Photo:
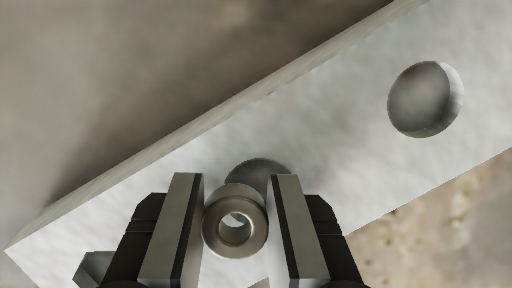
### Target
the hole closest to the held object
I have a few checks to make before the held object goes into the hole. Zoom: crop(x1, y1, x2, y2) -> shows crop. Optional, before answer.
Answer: crop(130, 98, 320, 288)
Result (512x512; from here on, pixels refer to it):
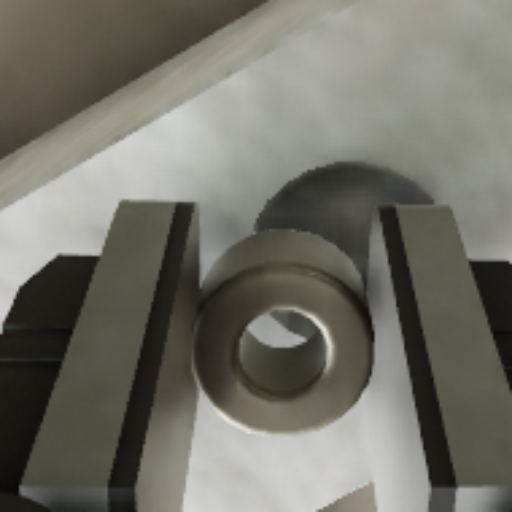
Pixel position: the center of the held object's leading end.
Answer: (283, 308)
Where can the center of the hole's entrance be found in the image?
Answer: (349, 257)
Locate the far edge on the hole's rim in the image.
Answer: (357, 346)
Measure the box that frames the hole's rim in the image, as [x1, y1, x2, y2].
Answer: [247, 162, 449, 346]
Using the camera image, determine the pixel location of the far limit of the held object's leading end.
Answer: (291, 386)
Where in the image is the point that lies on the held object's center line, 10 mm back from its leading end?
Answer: (282, 350)
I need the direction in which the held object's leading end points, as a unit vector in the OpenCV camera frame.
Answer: [-0.05, -0.21, 0.98]
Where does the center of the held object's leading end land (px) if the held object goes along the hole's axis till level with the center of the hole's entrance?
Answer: (282, 298)
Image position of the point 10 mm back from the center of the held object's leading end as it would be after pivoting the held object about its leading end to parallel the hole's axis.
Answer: (284, 361)
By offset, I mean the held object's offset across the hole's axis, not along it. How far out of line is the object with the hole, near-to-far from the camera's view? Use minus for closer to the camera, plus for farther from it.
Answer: +3.8 mm
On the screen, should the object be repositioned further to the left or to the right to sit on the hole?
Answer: It should be repositioned further to the right.
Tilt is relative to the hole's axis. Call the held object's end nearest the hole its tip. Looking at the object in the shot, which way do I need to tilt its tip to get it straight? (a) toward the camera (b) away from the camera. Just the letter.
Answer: a
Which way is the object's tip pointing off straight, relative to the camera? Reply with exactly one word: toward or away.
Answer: away
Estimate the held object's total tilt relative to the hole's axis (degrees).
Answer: 6 degrees
